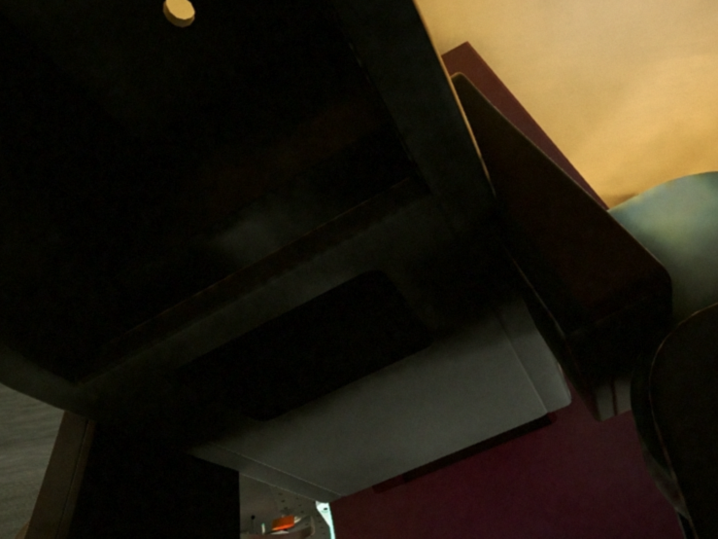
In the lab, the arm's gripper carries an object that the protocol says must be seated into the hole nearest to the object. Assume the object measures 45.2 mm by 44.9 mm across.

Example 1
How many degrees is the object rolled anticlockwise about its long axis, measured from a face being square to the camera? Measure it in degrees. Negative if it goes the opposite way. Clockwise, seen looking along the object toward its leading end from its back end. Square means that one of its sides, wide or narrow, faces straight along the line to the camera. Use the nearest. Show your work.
Across its leading end, its midline runs from [309, 389] to [512, 293]
Square to the camera, that would run from [320, 422] to [488, 267]
So it's rolled about 21° clockwise
Final answer: -21
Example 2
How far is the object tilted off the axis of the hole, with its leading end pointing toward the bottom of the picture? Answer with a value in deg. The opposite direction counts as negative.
7
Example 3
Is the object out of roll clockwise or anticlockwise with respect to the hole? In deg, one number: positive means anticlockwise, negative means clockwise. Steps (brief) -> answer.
Across its leading end, its midline runs from [309, 389] to [512, 293]
Matched to the hole, that would run from [309, 390] to [511, 292]
So it's rolled about 1° clockwise
Final answer: -1
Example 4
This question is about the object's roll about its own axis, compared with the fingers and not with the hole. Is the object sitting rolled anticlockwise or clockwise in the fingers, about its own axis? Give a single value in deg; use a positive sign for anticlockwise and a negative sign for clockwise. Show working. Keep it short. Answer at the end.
Across its leading end, its midline runs from [309, 389] to [512, 293]
Square in the fingers, that would run from [309, 390] to [511, 292]
So it's rolled about 1° clockwise
Final answer: -1
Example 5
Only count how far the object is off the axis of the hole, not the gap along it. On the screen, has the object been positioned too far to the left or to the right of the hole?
It has been positioned too far to the right.
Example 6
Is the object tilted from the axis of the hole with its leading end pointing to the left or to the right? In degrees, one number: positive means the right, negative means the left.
5
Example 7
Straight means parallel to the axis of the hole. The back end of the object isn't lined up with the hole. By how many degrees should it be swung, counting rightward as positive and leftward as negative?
+5°
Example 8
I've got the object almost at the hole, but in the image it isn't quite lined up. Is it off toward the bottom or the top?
bottom
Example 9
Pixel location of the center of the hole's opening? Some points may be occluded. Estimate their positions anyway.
[427, 368]
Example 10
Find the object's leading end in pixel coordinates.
[405, 343]
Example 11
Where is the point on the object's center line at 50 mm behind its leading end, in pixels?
[243, 162]
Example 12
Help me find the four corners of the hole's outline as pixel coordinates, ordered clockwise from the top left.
[329, 328], [472, 261], [558, 421], [374, 495]
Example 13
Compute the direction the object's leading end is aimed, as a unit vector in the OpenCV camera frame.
[0.45, 0.56, 0.70]
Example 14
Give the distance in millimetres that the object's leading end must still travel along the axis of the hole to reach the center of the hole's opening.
31.4 mm
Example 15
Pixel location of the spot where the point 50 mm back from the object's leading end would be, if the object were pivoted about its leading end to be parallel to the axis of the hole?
[268, 192]
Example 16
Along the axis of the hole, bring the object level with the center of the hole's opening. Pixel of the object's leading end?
[442, 384]
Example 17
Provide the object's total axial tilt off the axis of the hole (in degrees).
9 deg
